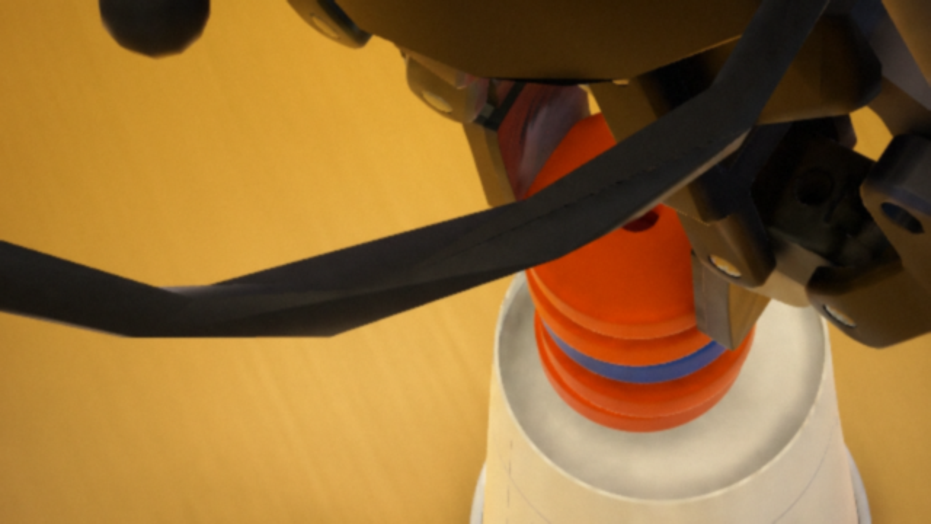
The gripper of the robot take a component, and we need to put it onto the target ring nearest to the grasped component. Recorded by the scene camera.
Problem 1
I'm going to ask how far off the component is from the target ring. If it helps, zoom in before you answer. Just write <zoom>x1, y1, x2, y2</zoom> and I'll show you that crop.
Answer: <zoom>380, 0, 810, 430</zoom>
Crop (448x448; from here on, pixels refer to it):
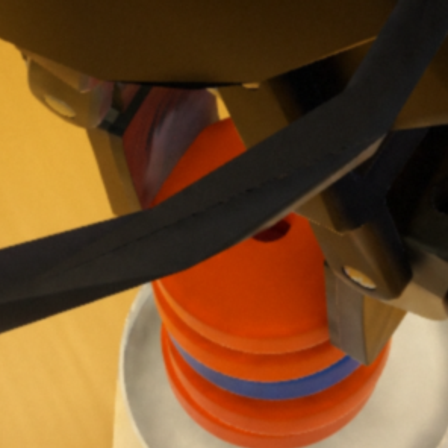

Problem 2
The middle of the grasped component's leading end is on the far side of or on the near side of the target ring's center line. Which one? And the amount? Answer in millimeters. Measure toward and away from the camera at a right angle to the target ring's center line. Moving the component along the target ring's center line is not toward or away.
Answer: 0 mm

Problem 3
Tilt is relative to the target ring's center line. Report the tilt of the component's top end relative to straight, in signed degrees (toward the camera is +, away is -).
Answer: +4°

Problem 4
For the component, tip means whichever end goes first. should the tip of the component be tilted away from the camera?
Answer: no

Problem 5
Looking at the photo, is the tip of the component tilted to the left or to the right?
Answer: To the right.
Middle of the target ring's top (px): [267, 250]
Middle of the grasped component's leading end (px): [271, 242]
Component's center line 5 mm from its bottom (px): [269, 230]
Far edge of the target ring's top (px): [260, 144]
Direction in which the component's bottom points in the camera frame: [0.13, 0.36, 0.92]
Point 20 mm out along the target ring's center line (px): [263, 192]
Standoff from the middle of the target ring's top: 3 mm
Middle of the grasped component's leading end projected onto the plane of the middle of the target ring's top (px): [271, 250]
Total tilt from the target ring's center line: 4°
